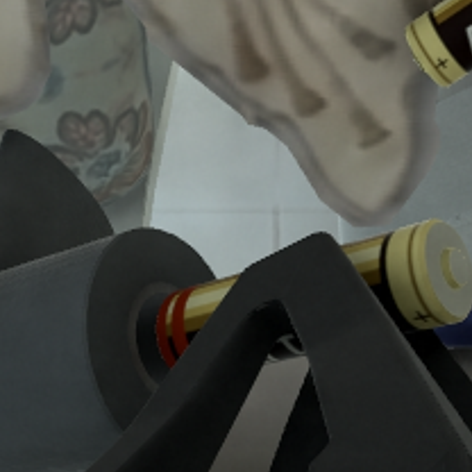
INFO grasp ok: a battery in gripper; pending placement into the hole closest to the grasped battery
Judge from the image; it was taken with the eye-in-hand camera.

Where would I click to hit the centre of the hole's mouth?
(168, 341)
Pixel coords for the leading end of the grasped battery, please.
(184, 335)
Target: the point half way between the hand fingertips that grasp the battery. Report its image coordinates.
(330, 287)
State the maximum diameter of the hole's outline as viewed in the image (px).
99 px
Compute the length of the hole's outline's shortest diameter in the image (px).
62 px
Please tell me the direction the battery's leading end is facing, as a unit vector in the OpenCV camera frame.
[-0.80, 0.29, 0.52]
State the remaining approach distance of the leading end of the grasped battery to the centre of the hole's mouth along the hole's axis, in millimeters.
1.5 mm
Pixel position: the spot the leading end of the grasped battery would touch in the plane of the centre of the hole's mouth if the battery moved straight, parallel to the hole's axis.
(177, 337)
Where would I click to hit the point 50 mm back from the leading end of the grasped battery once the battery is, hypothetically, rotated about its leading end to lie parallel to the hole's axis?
(467, 264)
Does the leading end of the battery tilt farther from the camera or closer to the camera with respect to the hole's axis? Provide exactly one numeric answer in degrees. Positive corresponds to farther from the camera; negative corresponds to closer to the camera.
3.5
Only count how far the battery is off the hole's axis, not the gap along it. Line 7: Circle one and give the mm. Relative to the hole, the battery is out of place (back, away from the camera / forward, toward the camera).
Back, away from the camera, 2.1 mm
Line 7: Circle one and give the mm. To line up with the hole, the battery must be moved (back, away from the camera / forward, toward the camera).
Forward, toward the camera, 2.1 mm
